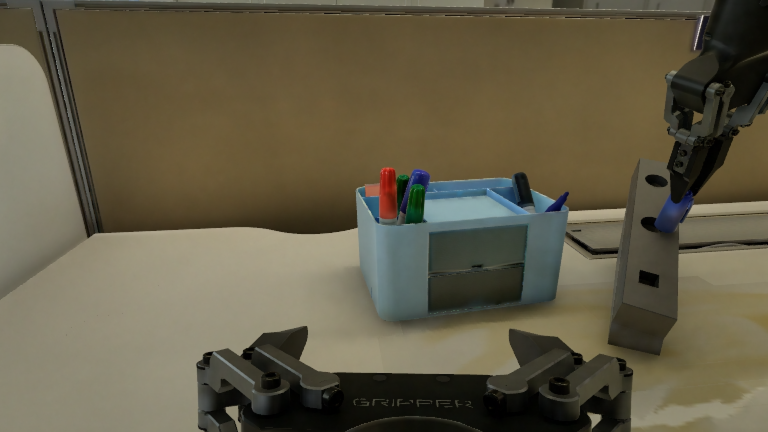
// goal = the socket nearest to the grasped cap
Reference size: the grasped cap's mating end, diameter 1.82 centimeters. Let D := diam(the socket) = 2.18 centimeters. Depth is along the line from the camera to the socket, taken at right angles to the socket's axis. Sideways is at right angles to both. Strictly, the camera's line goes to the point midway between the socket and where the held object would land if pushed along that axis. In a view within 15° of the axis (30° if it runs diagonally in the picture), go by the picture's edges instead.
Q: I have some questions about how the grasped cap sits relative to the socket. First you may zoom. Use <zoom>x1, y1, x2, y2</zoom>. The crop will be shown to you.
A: <zoom>620, 170, 720, 270</zoom>
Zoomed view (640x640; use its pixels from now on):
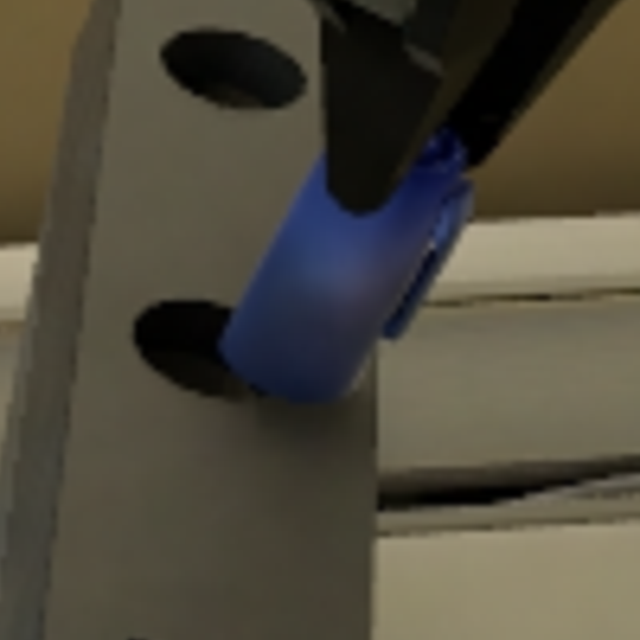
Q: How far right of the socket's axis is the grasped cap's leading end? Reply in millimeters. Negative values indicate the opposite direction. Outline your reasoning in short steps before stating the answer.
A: Leading end at [287, 363], socket at [211, 348]
Gap along the axis ≈ 2.5 mm
Pushed straight in, it lands at [280, 374]
Its miss has a component of 73.6 px right
Scale that way ≈ 7.73 px/mm
Offset = 73.6 / 7.73 = 9.5 mm
Answer: 9.5
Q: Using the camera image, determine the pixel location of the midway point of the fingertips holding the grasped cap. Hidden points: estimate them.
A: [384, 189]
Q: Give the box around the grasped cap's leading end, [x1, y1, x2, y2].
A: [218, 321, 356, 406]
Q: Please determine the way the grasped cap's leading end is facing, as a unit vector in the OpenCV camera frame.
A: [0.05, 0.73, 0.68]
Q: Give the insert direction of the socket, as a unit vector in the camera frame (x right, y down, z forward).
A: [0.06, 0.72, 0.69]
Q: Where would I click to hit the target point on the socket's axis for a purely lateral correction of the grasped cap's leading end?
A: [217, 337]
